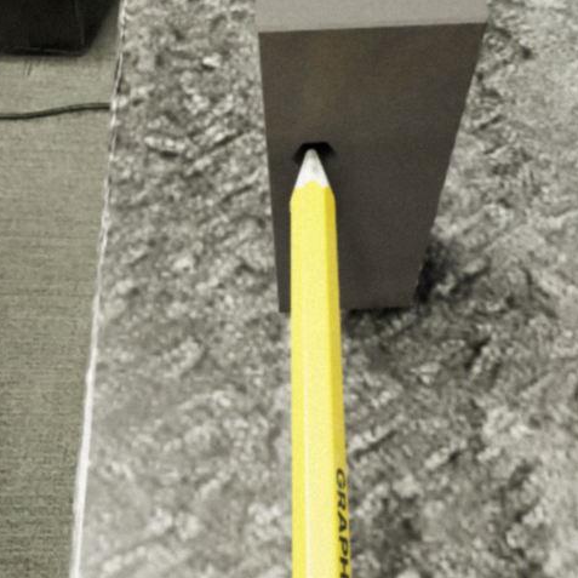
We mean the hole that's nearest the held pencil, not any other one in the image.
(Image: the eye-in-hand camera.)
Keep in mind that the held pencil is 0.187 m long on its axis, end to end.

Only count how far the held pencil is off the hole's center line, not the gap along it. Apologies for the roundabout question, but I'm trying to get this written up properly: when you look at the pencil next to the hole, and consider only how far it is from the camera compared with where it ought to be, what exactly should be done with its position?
Move it farther from the camera
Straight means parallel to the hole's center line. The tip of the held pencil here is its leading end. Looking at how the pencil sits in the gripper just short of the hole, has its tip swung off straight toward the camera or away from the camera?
Its tip has swung 3° away from the camera.
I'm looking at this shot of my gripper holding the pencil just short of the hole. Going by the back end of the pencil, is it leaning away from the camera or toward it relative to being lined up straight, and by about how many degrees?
Toward the camera, 3°
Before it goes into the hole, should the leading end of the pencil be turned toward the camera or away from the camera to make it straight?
toward
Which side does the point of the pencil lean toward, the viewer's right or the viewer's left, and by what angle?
The viewer's right, 2°
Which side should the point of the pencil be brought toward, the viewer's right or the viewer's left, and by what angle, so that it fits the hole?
The viewer's left, 2°
